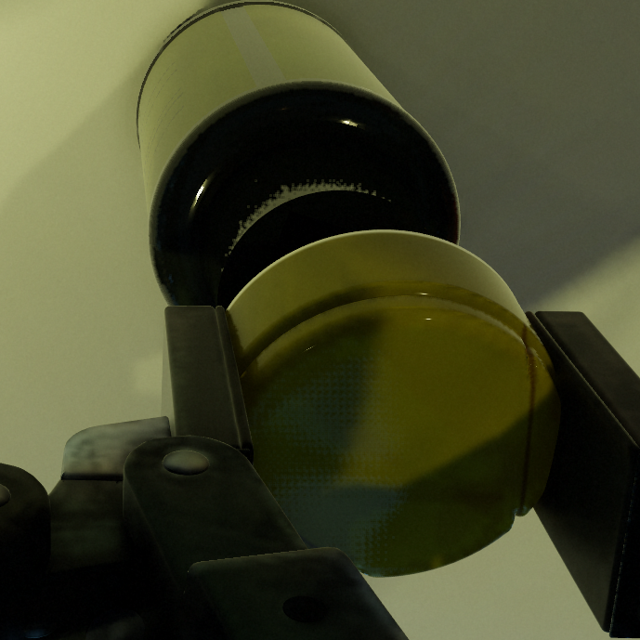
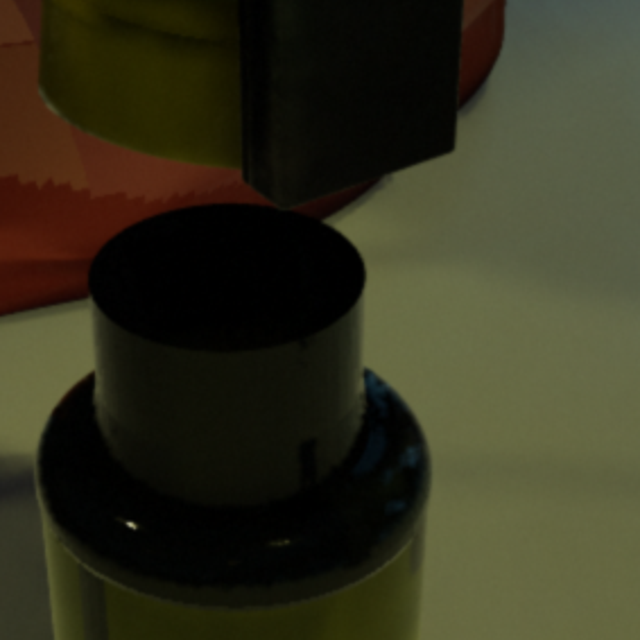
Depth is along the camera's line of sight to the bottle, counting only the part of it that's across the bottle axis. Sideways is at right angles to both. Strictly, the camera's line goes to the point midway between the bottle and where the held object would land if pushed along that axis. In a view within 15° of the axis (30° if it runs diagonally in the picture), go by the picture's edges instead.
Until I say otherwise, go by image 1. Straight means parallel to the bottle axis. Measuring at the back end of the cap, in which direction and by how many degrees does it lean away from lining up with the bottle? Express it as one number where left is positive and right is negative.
+4°
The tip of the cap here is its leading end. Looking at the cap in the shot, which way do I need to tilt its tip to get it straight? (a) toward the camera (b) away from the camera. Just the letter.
b
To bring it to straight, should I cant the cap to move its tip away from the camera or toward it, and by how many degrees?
Tip away from the camera, 10°
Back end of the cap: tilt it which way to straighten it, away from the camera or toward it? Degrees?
Toward the camera, 10°
